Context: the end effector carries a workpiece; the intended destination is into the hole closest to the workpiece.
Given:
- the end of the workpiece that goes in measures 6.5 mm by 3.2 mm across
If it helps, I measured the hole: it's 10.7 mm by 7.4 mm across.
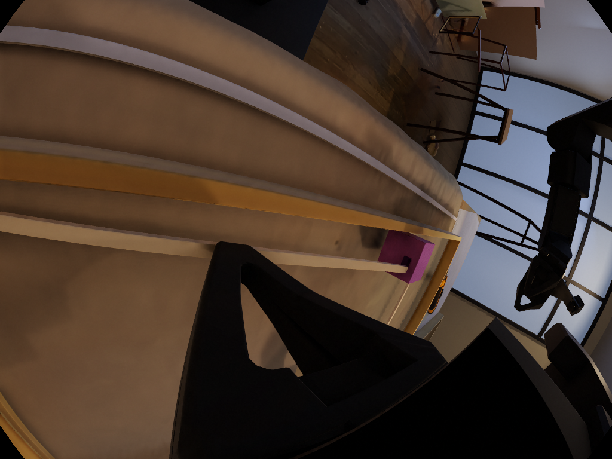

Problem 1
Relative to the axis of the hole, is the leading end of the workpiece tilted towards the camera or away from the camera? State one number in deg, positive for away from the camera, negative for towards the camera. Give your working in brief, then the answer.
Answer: Leading end at (405, 269)
50 mm back along its center line: (373, 267)
If it were straight, that would be at (378, 273)
The difference has a component of 5.2 px away from the camera
At about 1.33 px/mm, that's 5.2 / 1.33 = 3.9 mm
Its back end leans asin(3.9 / 50) = 4° that way, so its leading end points towards the camera
Answer: -4

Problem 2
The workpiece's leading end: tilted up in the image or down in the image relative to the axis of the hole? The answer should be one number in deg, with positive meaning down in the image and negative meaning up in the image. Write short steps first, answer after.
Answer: Leading end at (405, 269)
50 mm back along its center line: (373, 267)
If it were straight, that would be at (378, 273)
The difference has a component of 6.6 px up in the image
At about 1.51 px/mm, that's 6.6 / 1.51 = 4.4 mm
Its back end leans asin(4.4 / 50) = 5° that way, so its leading end points down in the image
Answer: 5
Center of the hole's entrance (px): (405, 262)
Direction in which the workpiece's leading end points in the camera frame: [0.75, 0.15, 0.65]
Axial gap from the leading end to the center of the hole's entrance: 4.2 mm
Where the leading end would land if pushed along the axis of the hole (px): (407, 269)
